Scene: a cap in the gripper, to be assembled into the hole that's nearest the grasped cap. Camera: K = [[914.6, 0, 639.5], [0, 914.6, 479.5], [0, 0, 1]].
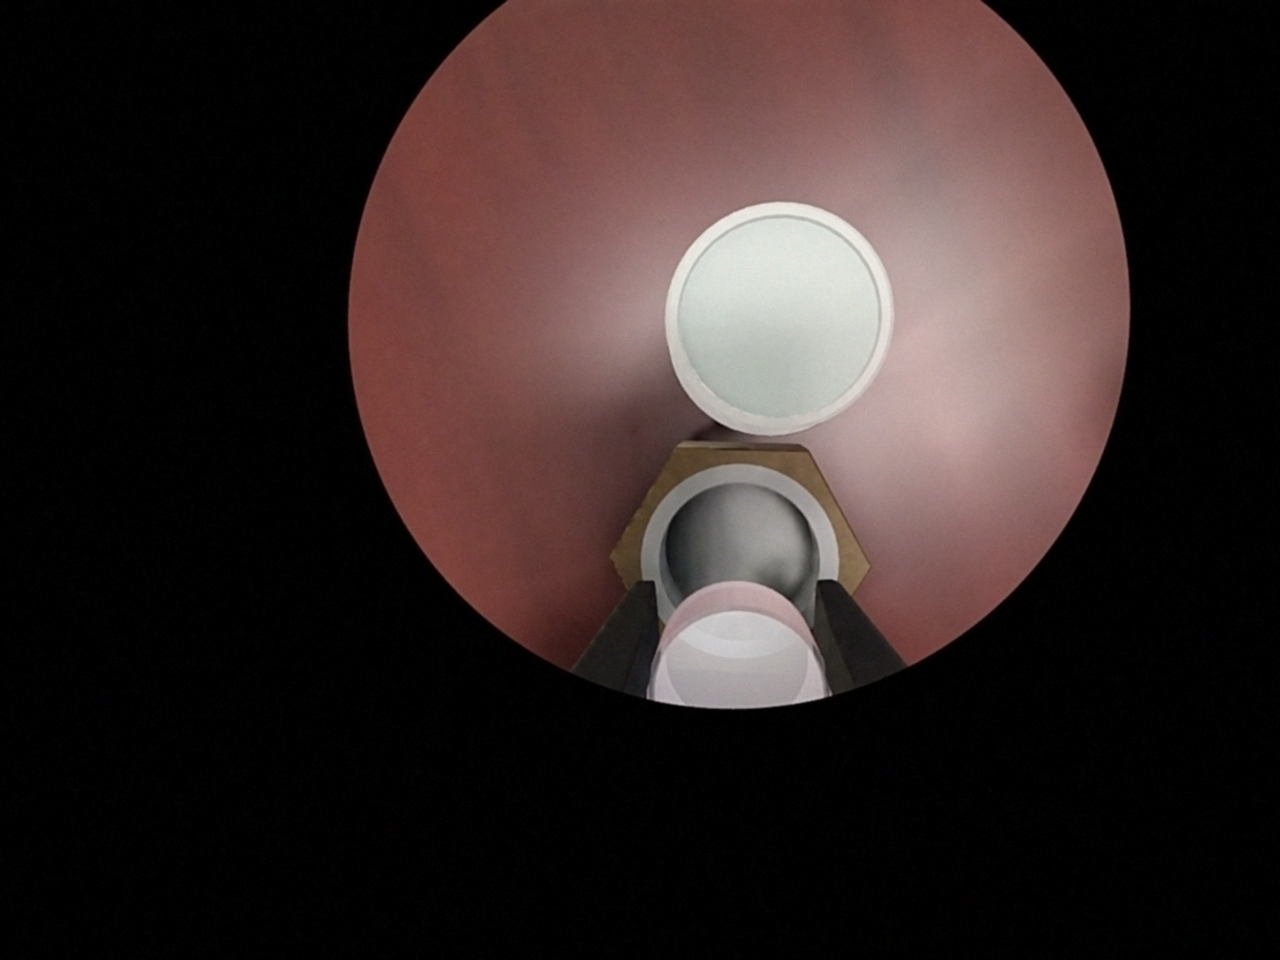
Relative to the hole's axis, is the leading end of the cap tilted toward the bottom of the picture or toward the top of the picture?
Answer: down
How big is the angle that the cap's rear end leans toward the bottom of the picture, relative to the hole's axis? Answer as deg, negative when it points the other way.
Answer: -3
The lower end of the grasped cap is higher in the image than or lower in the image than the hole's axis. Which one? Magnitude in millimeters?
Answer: 14 mm lower
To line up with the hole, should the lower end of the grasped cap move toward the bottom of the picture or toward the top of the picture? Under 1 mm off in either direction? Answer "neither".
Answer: up
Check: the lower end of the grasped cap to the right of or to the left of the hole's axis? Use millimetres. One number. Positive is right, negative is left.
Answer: 0
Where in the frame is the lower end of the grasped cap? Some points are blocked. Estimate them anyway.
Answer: (736, 657)
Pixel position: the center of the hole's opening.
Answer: (738, 562)
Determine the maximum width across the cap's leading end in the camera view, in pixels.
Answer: 156
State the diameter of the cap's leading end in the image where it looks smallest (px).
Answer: 151
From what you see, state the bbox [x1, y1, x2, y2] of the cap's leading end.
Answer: [660, 580, 814, 733]
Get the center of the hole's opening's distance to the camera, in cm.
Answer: 15.9 cm
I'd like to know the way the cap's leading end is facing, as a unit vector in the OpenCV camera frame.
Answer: [0.09, -0.03, 1.00]
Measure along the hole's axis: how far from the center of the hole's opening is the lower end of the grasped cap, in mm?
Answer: Hard to tell when looking along the axis: probably 3 to 20 mm. A side view would help.
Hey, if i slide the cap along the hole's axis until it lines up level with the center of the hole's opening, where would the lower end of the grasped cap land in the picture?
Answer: (736, 642)
